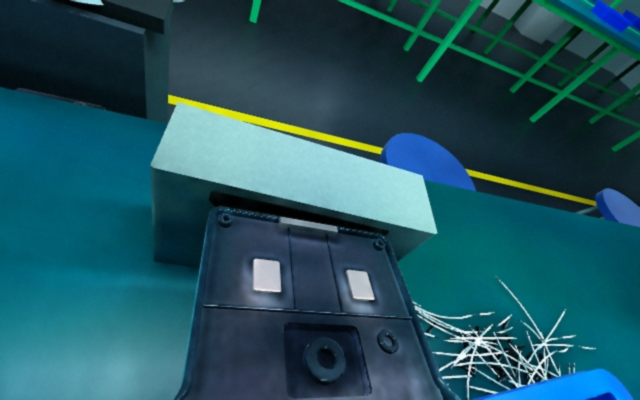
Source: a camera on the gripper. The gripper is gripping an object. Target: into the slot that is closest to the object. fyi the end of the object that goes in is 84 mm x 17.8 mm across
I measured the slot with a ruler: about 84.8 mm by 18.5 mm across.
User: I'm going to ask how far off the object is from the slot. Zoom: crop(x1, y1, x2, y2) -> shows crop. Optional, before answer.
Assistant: crop(160, 110, 450, 400)
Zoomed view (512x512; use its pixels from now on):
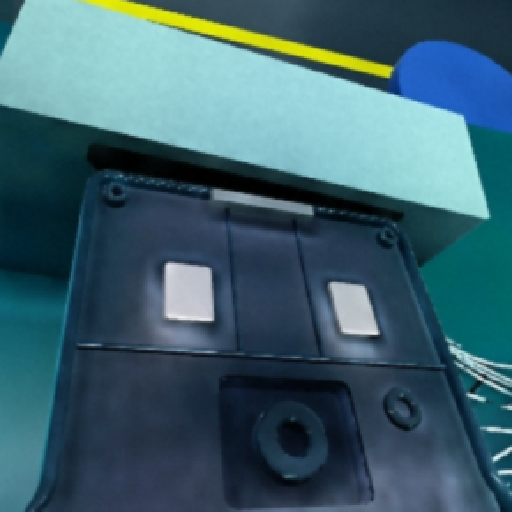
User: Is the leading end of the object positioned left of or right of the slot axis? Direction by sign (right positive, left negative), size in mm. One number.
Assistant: 0.3
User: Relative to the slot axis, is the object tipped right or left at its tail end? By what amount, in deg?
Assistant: 7° right
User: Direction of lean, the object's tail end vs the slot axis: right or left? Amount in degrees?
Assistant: 7° right
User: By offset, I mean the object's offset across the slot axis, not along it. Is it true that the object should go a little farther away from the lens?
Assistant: No
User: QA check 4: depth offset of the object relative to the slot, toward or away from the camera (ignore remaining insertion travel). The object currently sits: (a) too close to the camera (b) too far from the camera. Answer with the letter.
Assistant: b
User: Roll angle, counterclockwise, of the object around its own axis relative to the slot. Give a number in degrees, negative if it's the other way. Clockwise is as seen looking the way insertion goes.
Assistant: -1
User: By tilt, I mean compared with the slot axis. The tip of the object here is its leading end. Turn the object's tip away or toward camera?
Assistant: toward
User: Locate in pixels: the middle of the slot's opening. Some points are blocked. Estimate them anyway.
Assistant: (251, 198)
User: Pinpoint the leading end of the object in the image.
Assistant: (251, 215)
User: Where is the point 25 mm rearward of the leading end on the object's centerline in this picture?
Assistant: (262, 297)
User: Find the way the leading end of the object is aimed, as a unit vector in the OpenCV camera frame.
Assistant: [-0.14, -0.68, 0.72]
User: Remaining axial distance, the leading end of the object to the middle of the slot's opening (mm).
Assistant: 4.3 mm
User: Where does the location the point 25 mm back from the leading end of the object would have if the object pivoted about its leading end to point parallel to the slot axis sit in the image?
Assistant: (248, 307)
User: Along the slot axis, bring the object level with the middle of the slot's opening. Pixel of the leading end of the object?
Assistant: (251, 201)
